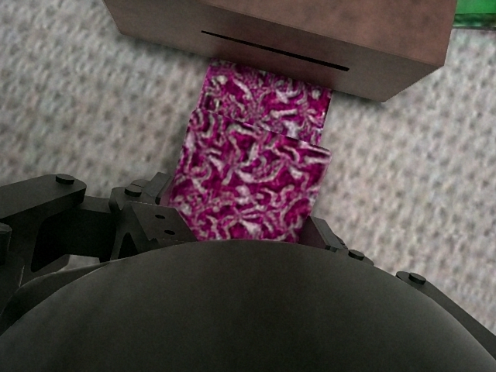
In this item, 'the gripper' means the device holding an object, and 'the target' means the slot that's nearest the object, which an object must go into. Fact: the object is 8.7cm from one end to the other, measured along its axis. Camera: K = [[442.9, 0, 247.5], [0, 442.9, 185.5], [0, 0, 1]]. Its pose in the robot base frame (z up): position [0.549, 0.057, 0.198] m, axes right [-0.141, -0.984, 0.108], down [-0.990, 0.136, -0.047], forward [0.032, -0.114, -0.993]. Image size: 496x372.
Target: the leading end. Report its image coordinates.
(264, 129)

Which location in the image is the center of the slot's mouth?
(275, 50)

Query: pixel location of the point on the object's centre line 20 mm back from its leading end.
(248, 177)

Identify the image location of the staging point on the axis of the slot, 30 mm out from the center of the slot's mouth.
(258, 124)

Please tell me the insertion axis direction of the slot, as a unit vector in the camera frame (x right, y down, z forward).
[0.23, -0.97, 0.07]

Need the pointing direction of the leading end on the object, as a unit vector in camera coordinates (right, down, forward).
[0.30, -0.93, -0.22]

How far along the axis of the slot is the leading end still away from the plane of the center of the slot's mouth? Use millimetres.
31.2 mm

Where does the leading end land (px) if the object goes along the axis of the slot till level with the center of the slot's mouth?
(282, 52)

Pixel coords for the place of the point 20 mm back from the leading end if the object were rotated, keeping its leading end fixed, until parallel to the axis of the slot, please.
(252, 179)

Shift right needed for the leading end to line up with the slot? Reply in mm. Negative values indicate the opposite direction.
-2.8

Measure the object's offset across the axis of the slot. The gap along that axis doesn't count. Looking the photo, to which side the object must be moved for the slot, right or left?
Left

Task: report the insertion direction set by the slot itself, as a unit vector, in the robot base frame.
[0.93, -0.37, 0.00]

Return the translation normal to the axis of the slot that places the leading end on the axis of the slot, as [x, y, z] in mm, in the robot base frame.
[1.0, 2.6, -0.3]

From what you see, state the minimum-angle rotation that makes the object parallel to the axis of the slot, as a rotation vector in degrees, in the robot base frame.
[6, 16, 3]

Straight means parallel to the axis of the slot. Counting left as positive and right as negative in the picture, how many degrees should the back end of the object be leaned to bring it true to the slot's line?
-4°

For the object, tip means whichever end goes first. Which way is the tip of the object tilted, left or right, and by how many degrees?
Right, 4 degrees

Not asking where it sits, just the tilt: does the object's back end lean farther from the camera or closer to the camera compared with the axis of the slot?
farther

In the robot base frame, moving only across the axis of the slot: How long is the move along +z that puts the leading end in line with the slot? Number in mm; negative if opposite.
-0.3

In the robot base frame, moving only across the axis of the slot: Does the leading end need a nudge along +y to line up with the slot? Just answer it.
yes
